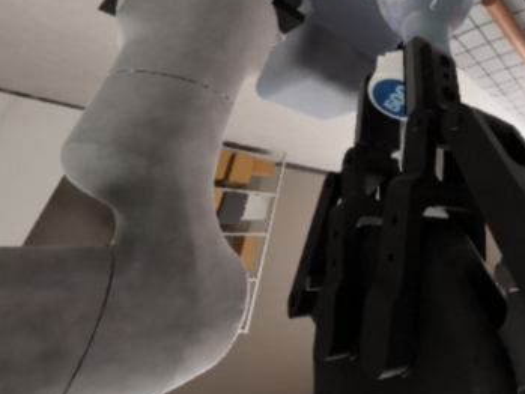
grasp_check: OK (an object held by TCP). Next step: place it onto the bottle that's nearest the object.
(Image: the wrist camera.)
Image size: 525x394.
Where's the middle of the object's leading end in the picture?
(407, 75)

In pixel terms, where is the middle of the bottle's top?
(427, 55)

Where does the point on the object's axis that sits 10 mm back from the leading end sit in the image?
(402, 88)

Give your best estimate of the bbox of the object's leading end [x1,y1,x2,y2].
[378, 50, 438, 97]

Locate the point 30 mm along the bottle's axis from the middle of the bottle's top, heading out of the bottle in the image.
(428, 108)

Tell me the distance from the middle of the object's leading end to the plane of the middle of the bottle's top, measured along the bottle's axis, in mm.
12.3

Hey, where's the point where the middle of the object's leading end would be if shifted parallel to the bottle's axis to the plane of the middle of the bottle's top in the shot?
(408, 55)

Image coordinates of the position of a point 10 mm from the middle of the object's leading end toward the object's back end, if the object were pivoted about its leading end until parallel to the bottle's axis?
(407, 93)

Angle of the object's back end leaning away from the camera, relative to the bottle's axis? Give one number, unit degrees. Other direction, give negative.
-18

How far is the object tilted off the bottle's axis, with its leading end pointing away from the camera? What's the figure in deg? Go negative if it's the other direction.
18

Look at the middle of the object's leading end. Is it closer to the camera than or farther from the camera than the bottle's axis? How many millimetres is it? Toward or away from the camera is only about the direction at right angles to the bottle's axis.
0.3 mm closer

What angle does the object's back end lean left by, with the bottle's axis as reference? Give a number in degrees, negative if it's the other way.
14

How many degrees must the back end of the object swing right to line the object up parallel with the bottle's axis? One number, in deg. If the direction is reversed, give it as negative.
14
